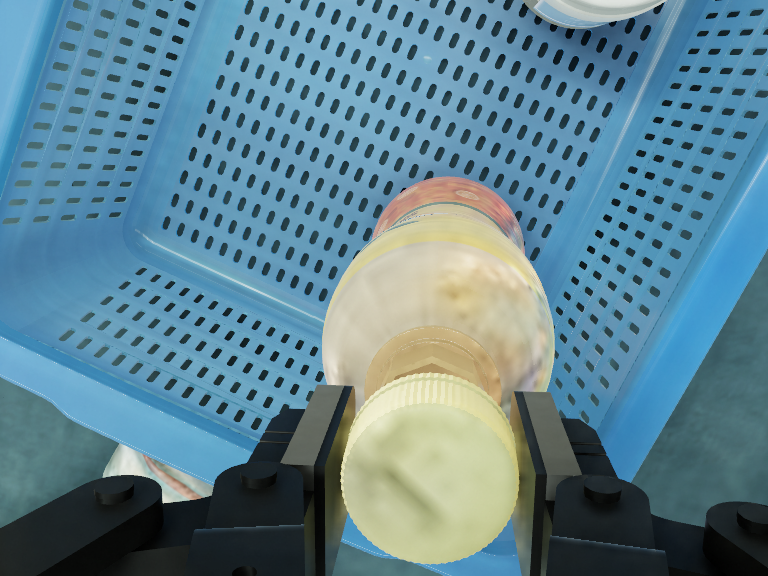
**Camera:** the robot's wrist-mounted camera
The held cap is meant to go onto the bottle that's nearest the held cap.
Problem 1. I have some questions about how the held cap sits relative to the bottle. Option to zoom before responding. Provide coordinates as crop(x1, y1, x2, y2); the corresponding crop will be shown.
crop(270, 216, 630, 576)
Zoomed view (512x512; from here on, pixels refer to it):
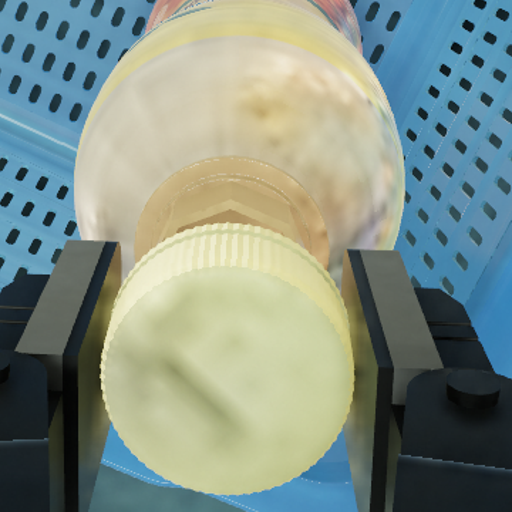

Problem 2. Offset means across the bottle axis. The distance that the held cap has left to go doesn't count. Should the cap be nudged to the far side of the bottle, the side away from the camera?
Yes

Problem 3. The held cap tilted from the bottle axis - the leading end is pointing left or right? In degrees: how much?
left, 1°

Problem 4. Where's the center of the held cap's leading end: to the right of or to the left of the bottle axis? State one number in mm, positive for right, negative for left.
1

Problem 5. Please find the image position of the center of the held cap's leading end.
(229, 336)

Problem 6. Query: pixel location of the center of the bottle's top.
(228, 278)

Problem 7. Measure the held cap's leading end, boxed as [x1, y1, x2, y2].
[110, 222, 349, 446]

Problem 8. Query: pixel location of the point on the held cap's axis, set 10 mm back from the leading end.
(228, 369)

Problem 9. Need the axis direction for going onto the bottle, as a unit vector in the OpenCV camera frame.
[0.08, -0.22, 0.97]

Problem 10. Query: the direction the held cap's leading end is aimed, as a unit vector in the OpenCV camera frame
[0.07, -0.20, 0.98]

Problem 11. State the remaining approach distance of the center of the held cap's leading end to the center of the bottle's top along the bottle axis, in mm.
30 mm

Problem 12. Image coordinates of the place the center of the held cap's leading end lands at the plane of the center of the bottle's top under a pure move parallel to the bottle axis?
(233, 255)
